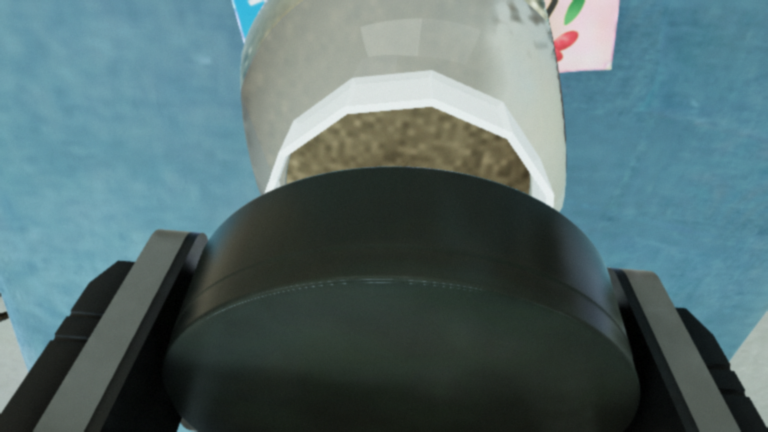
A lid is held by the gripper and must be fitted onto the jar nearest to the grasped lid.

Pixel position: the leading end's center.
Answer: (399, 316)
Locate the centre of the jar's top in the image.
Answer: (404, 237)
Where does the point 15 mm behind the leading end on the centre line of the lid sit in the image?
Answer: (396, 404)
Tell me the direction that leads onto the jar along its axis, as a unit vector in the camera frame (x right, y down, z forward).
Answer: [0.05, -0.57, 0.82]
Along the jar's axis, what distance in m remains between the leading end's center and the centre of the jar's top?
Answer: 0.0219 m
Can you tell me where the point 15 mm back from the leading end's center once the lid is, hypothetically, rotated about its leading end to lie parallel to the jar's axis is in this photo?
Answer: (397, 393)
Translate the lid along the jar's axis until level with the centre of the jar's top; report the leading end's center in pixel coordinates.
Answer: (402, 235)
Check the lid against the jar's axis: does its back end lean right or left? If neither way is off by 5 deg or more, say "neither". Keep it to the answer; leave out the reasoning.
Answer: neither
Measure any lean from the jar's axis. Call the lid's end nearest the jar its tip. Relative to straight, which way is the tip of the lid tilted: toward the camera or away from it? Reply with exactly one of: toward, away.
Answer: toward
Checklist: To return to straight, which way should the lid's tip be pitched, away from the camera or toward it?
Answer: The tip should be pitched 12° away from the camera.
